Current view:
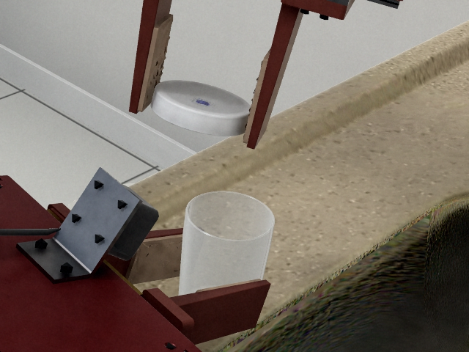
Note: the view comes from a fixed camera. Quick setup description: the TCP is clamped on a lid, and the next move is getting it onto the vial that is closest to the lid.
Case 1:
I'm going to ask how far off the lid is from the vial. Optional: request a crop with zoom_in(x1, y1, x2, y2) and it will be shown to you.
zoom_in(20, 70, 290, 340)
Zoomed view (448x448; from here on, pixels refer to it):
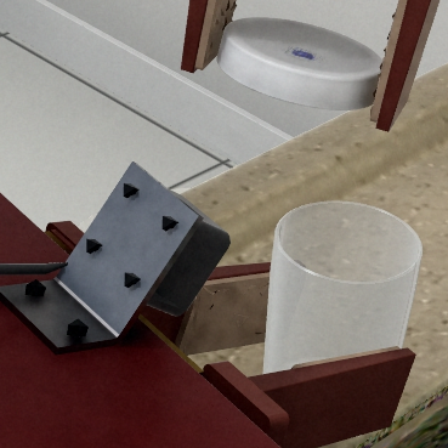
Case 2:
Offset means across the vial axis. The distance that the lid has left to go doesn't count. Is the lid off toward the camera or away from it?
away
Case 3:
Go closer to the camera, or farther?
Closer.
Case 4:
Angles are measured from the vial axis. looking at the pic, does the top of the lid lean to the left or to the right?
right
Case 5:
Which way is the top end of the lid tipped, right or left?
It's tipped right.
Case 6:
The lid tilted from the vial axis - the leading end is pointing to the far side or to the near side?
near side
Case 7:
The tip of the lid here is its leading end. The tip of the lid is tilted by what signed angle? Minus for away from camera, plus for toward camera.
+11°
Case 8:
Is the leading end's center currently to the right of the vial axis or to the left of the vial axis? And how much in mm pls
left, 19 mm
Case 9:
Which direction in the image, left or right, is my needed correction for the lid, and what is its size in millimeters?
Right, 19 mm
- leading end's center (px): (297, 78)
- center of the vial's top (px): (349, 239)
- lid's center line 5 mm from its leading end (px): (302, 60)
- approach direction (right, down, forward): [-0.12, 0.84, 0.53]
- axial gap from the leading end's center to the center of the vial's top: 38 mm
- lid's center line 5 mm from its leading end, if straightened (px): (299, 61)
